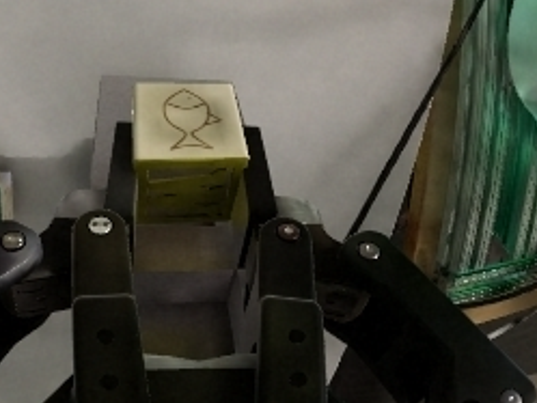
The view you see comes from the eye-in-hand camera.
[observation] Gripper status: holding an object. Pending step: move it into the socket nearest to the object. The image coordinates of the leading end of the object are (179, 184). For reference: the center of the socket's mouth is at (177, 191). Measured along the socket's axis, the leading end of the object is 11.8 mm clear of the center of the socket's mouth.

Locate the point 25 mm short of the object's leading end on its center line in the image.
(187, 129)
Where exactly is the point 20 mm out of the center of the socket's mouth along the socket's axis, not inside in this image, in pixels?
(183, 147)
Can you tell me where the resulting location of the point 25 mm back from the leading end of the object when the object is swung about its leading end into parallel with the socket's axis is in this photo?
(188, 121)
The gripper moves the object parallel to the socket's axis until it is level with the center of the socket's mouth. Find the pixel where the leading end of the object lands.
(175, 210)
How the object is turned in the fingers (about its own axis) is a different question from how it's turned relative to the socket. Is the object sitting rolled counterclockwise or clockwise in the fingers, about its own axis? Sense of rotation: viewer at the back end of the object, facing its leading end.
counterclockwise
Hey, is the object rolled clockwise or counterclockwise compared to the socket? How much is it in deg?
counterclockwise, 1 deg
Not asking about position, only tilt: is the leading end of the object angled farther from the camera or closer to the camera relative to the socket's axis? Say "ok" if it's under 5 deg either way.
farther
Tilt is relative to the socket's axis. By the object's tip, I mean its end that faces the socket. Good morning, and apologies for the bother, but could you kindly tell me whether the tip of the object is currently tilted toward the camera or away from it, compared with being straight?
Away
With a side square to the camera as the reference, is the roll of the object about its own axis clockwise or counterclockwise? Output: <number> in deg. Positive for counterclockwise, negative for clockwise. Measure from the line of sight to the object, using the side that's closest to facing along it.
10
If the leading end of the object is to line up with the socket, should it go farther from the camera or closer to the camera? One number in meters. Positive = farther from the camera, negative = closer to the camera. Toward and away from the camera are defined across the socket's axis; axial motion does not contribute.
0.0088
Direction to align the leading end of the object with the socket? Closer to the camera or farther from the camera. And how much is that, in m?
farther, 0.0088 m
